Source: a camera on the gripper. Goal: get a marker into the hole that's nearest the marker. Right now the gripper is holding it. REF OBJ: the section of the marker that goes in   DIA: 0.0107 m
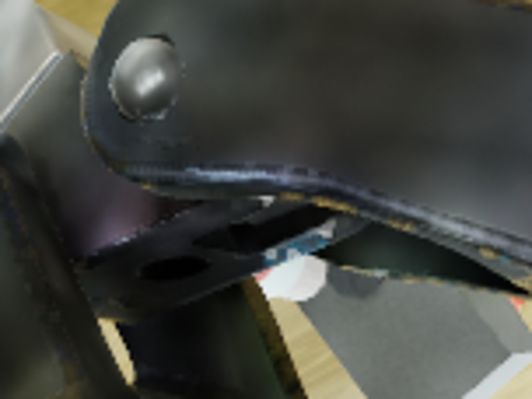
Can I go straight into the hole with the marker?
No. Tilt the marker's rear end 9 degrees toward the bottom of the picture and 5 degrees nearer to the camera, pivoting on its leading end. Shift the marker 4 mm toward the top of the picture. Then slide it straight in.
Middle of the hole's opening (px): (356, 267)
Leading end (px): (321, 281)
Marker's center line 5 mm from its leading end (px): (308, 275)
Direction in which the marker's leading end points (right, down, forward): [0.57, 0.29, 0.77]
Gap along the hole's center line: 14 mm
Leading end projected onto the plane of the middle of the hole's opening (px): (352, 284)
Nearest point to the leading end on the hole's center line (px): (325, 262)
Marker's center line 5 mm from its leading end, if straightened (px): (309, 279)
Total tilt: 11 degrees
